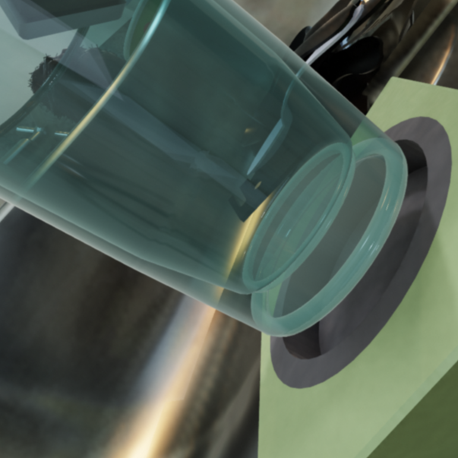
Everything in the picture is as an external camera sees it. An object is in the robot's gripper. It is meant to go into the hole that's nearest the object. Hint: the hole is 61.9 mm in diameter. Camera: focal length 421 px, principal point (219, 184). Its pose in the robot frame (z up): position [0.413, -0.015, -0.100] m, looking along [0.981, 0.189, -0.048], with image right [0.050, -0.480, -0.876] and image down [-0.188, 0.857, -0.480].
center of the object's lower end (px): (326, 237)
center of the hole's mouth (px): (342, 243)
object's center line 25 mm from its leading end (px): (248, 184)
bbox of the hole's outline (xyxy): [281, 139, 427, 359]
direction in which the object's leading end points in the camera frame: [0.83, 0.55, 0.11]
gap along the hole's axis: 4.6 mm
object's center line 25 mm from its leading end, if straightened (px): (243, 191)
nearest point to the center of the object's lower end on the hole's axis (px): (327, 235)
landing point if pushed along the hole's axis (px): (341, 245)
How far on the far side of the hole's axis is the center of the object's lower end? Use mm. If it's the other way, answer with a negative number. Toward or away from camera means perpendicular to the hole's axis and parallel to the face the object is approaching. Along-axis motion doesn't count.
0.1
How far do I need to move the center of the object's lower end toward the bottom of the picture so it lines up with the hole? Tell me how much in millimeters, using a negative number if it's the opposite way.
-0.5
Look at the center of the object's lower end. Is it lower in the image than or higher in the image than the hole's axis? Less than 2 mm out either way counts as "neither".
neither
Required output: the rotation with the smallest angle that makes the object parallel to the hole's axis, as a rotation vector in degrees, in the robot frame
[-5, 3, 0]
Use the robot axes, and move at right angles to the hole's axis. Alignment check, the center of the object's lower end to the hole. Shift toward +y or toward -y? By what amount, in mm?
0.5 mm -y
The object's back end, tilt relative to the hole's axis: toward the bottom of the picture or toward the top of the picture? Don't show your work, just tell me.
up
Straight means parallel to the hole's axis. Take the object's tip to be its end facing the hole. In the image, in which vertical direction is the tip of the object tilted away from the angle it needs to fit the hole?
Down
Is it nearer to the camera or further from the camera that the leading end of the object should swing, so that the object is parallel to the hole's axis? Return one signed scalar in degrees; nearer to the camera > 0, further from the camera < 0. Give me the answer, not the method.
4
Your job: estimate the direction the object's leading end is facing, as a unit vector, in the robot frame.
[0.05, 0.10, -0.99]
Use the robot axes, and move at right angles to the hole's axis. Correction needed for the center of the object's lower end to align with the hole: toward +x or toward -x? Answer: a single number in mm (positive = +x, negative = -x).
0.0
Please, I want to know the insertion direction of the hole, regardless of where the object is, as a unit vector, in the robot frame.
[0.00, 0.00, -1.00]
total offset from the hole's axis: 0.5 mm
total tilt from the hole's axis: 6°
